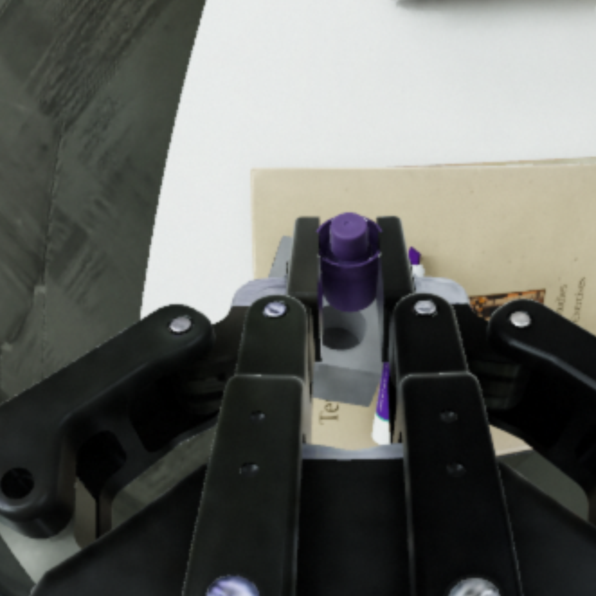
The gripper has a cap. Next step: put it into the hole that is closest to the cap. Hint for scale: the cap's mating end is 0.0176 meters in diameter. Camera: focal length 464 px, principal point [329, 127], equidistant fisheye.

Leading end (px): [350, 290]
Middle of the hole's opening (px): [339, 326]
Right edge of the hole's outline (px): [367, 330]
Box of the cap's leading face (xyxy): [323, 268, 377, 312]
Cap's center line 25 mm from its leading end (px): [349, 234]
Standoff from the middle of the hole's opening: 31 mm
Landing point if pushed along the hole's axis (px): [341, 339]
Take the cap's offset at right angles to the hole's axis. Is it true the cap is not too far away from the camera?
Yes
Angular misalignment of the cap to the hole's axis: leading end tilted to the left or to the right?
Right
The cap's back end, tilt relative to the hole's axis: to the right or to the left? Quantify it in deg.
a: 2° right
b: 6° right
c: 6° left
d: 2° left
c
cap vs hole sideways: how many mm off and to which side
1 mm, right
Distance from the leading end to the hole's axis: 6 mm
